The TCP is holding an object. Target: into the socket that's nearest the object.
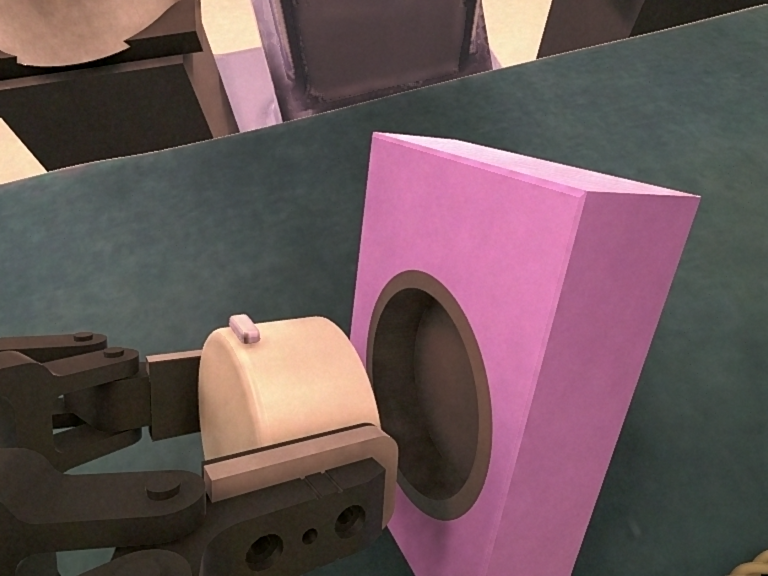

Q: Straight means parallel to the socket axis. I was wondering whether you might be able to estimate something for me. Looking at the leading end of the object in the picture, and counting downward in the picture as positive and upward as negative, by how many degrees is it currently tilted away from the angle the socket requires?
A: -4°

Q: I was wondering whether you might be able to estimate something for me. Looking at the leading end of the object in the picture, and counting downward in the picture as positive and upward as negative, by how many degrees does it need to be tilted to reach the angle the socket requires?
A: +4°

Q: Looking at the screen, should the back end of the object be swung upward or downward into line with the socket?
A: upward

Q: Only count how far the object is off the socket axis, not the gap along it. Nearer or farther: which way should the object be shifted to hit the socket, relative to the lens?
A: Nearer

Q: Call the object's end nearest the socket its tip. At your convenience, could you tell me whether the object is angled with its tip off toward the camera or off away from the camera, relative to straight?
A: Away

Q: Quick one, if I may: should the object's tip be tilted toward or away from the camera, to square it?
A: Toward

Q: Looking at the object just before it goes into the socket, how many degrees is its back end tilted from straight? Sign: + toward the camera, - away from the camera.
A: +6°

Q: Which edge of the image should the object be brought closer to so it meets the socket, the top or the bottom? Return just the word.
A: top

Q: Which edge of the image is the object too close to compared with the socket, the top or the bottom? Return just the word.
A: bottom
